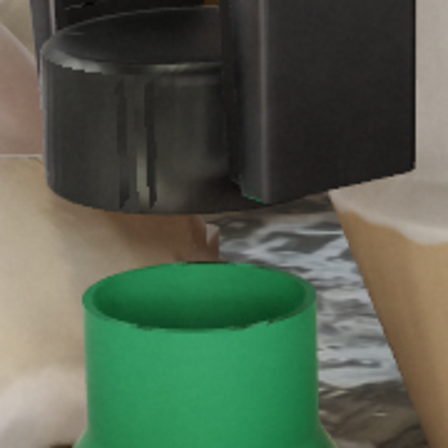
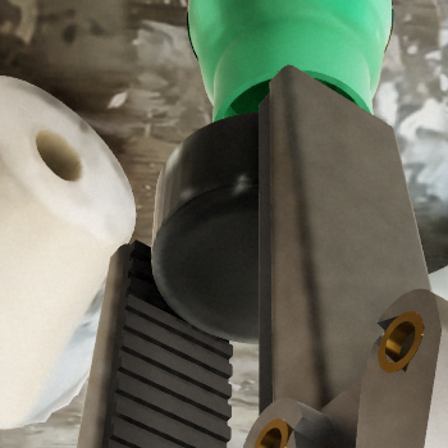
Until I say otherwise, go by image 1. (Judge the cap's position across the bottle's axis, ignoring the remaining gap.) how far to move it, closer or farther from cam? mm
closer, 5.4 mm
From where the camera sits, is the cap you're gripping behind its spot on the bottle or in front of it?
Behind
